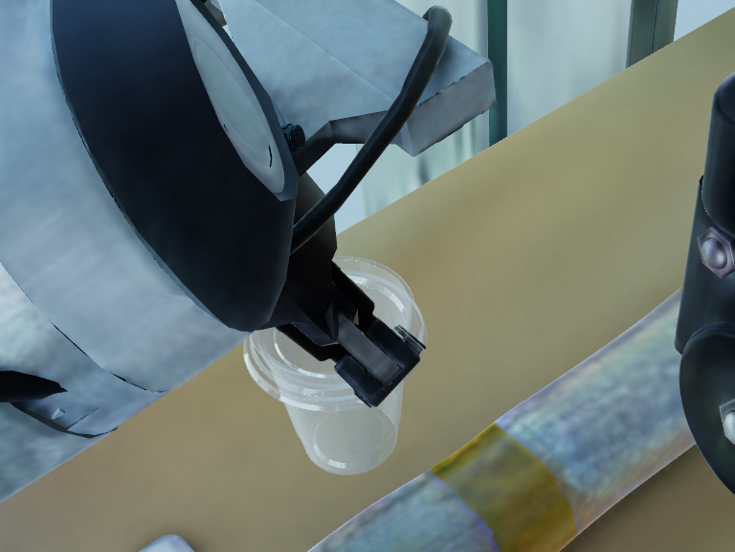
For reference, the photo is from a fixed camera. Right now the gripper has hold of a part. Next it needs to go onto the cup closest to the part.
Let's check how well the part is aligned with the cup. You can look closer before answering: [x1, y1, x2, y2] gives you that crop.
[170, 210, 480, 520]
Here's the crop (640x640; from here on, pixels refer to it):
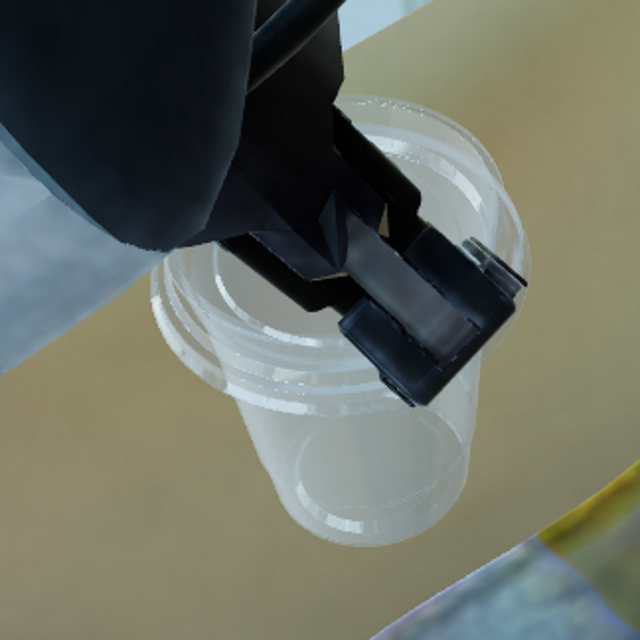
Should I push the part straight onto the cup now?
Not yet. Shift the part 25.6 mm away from the viewer. Then guide it straight on.
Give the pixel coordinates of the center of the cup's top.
[332, 211]
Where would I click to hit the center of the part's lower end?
[340, 267]
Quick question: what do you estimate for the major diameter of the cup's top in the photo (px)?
349
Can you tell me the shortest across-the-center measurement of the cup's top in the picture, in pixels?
245
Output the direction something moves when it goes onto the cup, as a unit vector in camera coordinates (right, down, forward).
[0.09, 0.72, 0.68]
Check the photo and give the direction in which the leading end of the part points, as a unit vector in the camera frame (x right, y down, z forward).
[0.06, 0.72, 0.69]
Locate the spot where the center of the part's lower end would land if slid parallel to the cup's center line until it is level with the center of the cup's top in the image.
[342, 281]
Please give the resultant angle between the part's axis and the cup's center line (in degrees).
2
